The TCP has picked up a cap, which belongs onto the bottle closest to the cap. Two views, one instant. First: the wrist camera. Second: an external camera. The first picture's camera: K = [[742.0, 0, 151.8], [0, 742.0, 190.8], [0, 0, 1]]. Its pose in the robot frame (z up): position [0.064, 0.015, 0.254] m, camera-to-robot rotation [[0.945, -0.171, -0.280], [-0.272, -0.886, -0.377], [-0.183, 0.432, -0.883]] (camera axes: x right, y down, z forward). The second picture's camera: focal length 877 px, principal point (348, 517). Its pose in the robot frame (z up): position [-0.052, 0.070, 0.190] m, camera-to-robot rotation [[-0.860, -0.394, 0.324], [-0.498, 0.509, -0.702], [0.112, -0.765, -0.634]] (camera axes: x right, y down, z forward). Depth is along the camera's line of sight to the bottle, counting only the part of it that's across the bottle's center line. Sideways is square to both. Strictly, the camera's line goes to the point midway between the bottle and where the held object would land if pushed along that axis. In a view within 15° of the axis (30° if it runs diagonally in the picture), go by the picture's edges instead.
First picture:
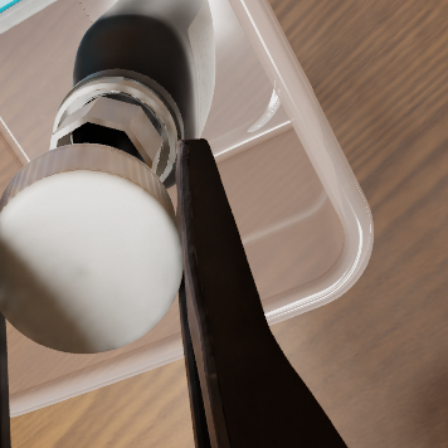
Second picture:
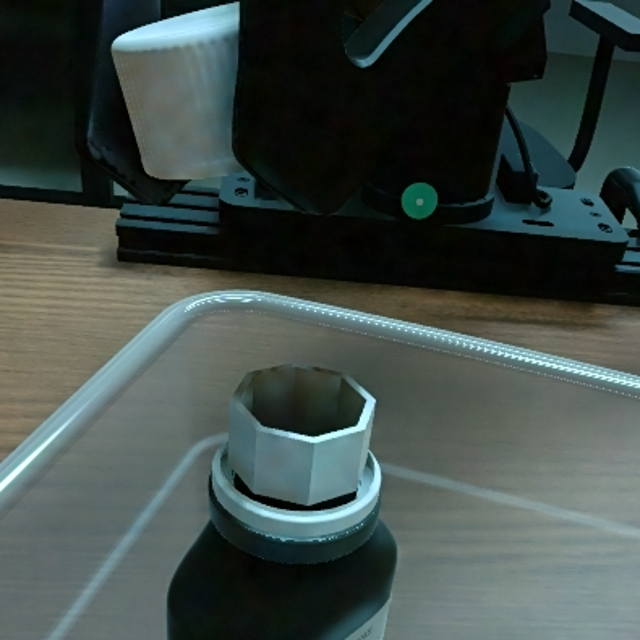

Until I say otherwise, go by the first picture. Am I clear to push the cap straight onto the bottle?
Not yet. Tilt the cap's back end 8° to the left and 15° away from the viewer, pivoting on its leading end. Move the cap 3.9 mm to the left and 9.9 mm away from the viewer. Then push it straight on.
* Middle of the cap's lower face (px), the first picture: (86, 230)
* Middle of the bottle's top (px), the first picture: (98, 168)
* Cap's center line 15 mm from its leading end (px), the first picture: (85, 265)
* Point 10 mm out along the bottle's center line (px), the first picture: (86, 187)
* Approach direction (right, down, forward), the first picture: [0.18, -0.43, 0.88]
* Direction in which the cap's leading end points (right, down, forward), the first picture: [-0.07, -0.29, 0.96]
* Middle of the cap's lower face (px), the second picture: (250, 145)
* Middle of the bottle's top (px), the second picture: (304, 400)
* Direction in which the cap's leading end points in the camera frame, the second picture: [0.18, 0.80, 0.57]
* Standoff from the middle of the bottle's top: 39.3 mm
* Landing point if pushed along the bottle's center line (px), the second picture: (240, 390)
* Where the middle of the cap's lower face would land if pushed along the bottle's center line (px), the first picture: (135, 141)
